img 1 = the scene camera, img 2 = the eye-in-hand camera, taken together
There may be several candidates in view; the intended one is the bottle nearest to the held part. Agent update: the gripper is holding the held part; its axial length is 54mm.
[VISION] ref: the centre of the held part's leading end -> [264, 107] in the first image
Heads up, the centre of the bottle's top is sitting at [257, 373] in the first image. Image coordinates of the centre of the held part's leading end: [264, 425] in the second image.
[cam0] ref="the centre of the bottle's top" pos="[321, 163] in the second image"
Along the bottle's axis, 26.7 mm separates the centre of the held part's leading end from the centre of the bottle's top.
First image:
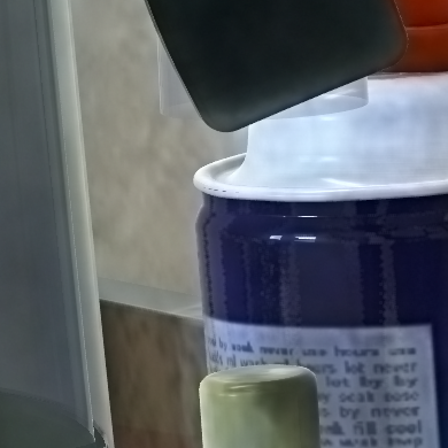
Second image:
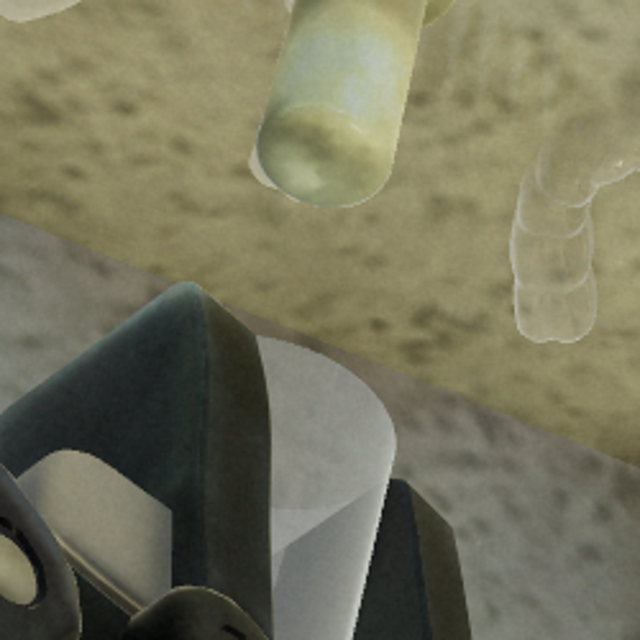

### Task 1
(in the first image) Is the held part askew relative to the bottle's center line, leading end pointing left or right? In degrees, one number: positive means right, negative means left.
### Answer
-1
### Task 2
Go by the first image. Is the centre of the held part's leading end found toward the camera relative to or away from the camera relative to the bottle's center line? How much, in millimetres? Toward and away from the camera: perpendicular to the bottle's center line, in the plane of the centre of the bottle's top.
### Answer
away, 3.3 mm
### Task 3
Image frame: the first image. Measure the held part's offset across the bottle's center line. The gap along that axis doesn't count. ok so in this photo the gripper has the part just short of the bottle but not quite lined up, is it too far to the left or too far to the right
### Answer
too far to the right
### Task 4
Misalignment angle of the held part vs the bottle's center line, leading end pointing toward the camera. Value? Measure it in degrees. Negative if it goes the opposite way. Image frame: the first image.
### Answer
-1
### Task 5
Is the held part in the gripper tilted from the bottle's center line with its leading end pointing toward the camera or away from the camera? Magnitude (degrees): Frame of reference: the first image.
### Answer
away, 1°
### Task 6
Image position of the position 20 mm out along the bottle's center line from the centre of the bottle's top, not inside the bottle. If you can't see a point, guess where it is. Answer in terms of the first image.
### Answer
[241, 178]
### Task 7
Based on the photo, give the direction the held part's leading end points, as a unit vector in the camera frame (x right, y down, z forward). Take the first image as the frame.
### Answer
[0.04, 0.98, 0.21]
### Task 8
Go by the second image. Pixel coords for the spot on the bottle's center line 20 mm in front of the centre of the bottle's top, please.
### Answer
[281, 329]
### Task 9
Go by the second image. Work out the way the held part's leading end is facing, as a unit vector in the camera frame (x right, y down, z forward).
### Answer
[0.18, -0.74, 0.65]
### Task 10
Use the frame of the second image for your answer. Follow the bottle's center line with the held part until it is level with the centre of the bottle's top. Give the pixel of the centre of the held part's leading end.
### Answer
[318, 199]
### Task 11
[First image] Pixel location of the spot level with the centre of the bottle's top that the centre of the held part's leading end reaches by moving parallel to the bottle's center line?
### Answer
[284, 365]
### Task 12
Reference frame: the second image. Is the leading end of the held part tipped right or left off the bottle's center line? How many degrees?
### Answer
right, 1°
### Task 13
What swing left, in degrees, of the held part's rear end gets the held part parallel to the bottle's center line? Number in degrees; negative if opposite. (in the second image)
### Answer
-1
